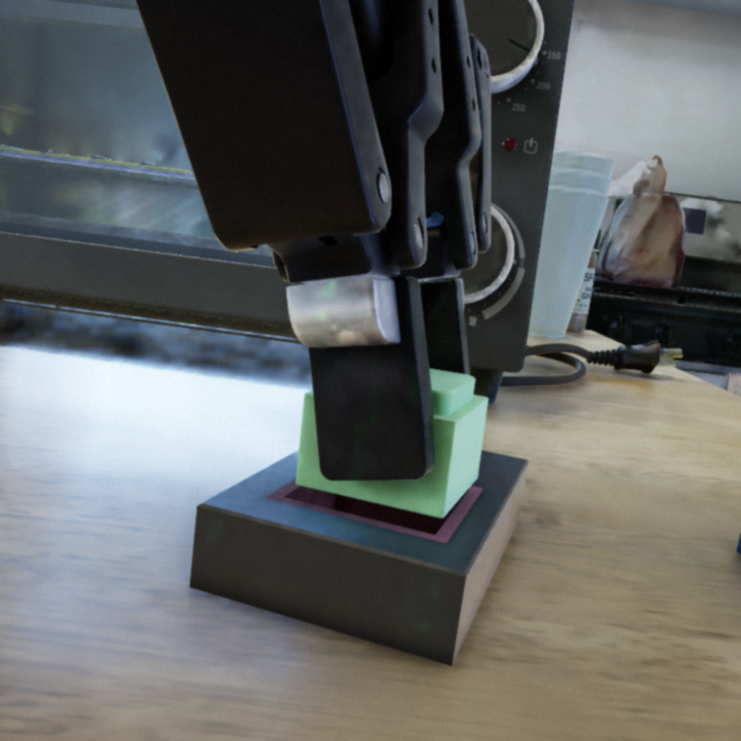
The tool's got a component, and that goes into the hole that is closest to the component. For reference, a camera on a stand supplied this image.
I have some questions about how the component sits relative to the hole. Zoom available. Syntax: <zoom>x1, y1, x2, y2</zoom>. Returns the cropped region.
<zoom>240, 320, 600, 680</zoom>
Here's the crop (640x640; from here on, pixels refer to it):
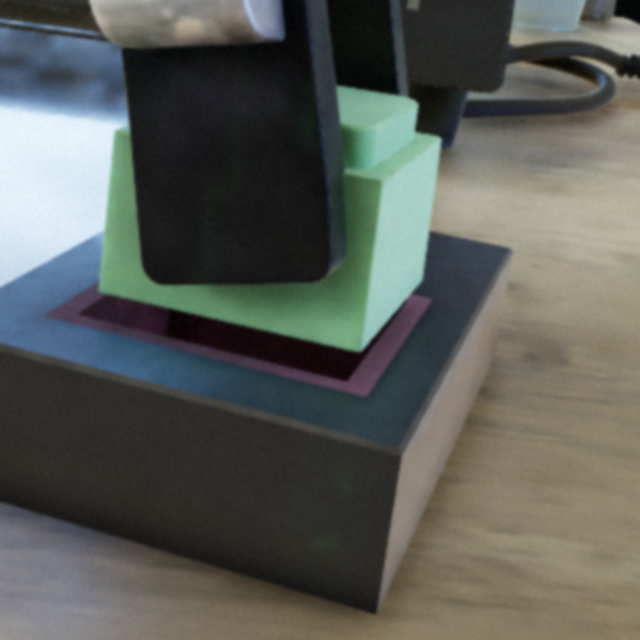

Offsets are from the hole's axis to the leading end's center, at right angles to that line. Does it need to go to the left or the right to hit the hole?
left

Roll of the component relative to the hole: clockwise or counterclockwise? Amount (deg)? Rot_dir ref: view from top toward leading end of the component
clockwise, 1°

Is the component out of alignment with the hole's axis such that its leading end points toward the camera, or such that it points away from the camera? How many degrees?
toward, 1°

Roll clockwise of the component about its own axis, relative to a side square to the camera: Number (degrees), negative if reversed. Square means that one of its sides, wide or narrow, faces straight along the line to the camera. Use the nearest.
16

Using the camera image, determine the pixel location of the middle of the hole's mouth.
[252, 306]

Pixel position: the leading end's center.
[269, 286]

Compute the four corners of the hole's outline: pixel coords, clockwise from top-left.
[76, 314], [177, 247], [407, 300], [347, 381]

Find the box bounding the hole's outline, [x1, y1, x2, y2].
[76, 247, 407, 381]

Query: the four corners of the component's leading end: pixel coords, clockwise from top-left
[96, 292], [197, 233], [422, 281], [360, 354]

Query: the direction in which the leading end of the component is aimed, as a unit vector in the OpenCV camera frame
[-0.12, 0.98, 0.16]

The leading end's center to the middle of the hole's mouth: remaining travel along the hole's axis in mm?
2.9 mm

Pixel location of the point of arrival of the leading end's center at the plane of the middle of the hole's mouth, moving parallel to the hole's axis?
[266, 309]

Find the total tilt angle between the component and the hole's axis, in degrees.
1°

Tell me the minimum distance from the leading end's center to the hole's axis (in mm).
1.7 mm
